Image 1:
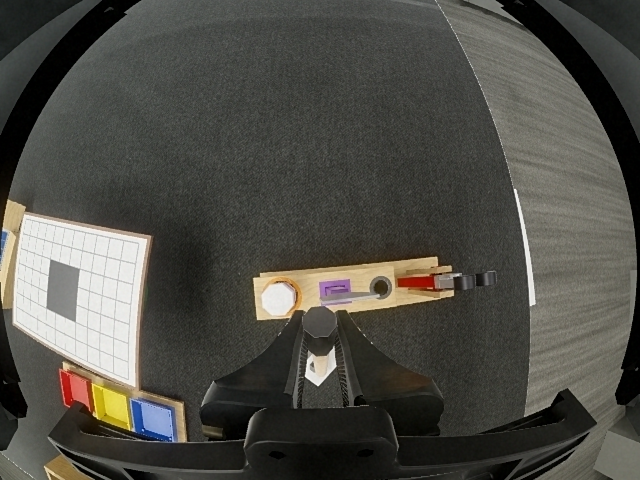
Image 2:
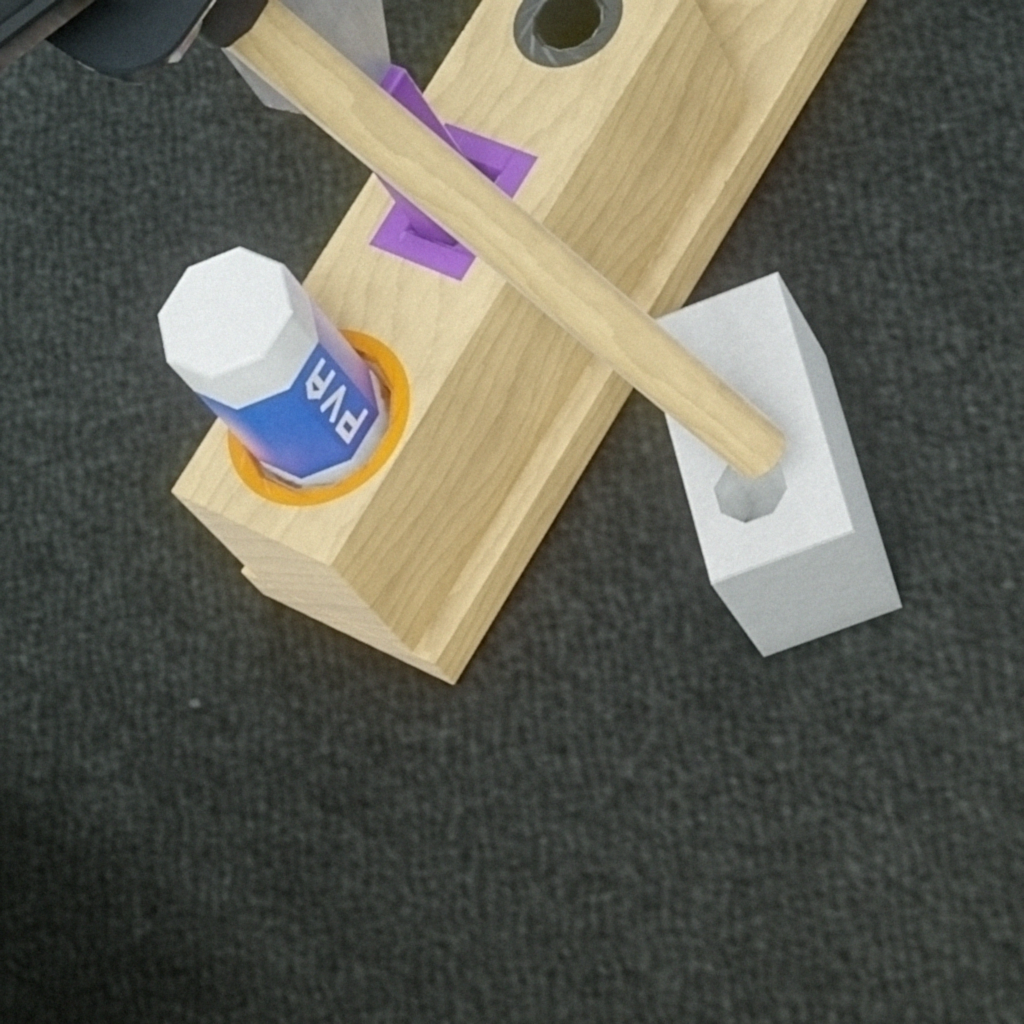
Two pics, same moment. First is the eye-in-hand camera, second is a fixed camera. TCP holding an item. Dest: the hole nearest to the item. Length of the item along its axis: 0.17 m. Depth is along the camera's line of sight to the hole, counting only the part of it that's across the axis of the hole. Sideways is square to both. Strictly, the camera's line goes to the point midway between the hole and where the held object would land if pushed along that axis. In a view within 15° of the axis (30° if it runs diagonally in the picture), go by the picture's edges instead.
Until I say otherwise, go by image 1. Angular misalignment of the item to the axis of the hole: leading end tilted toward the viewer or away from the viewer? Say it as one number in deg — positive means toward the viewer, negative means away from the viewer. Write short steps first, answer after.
Leading end at (321, 372)
50 mm back along its center line: (320, 365)
If it were straight, that would be at (325, 392)
The difference has a component of 25.4 px toward the viewer
At about 1.15 px/mm, that's 25.4 / 1.15 = 22.1 mm
Its tail end leans asin(22.1 / 50) = 26° that way, so its leading end points away from the viewer
So: -26

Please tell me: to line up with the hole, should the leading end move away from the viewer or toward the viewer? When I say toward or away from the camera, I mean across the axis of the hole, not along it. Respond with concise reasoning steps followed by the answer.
Image 1: leading end at (321, 372), hole at (316, 366)
Image 2: leading end at (764, 454), hole at (750, 488)
Let g be the gap along the axis, d the offset away from image 1's camera, and s the offset to the right in image 1
s ≈ 4.0 mm
In image 1 it looks 5.9 mm out along the axis: 0.32 g + 0.95 d - 0.02 s = 5.9
In image 2 it looks 3.5 mm out along the axis: 0.52 g - 0.71 d + 0.47 s = 3.5
Solving: g = 8.0 mm, d = 3.6 mm
So: Toward
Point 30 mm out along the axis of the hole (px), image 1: (317, 377)
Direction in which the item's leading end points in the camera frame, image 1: [0.01, 0.56, 0.83]
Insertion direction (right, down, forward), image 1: [-0.06, 0.13, 0.99]
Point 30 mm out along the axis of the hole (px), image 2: (699, 411)
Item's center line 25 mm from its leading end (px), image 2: (672, 377)
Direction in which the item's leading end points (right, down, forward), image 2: [0.67, 0.52, 0.53]
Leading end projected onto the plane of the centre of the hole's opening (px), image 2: (777, 474)
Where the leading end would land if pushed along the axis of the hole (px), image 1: (320, 369)
